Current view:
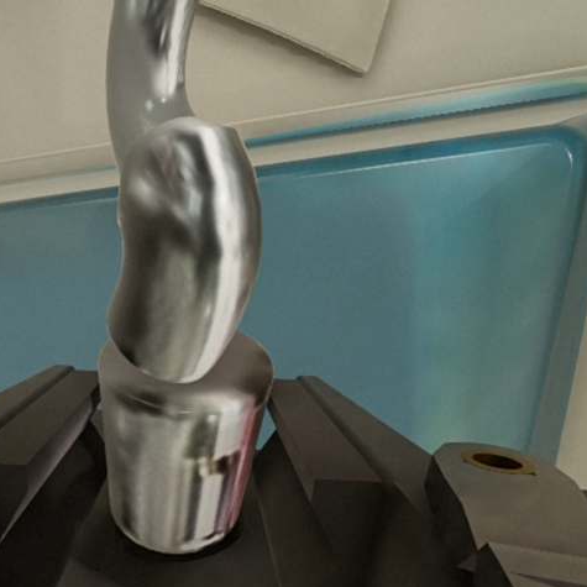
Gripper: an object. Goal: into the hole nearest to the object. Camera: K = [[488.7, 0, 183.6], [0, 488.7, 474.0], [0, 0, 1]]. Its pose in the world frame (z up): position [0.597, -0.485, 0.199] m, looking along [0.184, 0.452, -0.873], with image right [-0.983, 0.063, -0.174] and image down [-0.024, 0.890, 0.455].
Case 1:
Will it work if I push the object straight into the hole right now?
Not yet. Swing the object's tail end 6° left and 20° away from the camera, pivoting on its leading end. Then push it straight in.
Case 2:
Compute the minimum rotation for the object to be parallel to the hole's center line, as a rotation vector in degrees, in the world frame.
[18, 0, 11]
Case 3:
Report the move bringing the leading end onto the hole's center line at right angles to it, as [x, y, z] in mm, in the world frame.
[-0.3, 0.0, 0.0]
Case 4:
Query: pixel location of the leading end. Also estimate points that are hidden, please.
[175, 501]
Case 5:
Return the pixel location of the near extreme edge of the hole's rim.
[181, 562]
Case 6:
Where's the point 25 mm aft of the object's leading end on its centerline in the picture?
[181, 422]
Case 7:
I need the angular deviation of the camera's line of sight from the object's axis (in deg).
41
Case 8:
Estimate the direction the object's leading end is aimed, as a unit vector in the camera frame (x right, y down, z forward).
[-0.07, 0.69, 0.72]
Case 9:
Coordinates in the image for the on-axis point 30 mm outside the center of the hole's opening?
[168, 406]
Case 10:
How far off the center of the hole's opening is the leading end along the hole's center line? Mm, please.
5.8 mm
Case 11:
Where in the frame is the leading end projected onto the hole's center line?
[176, 501]
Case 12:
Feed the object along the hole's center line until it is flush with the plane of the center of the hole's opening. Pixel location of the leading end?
[176, 521]
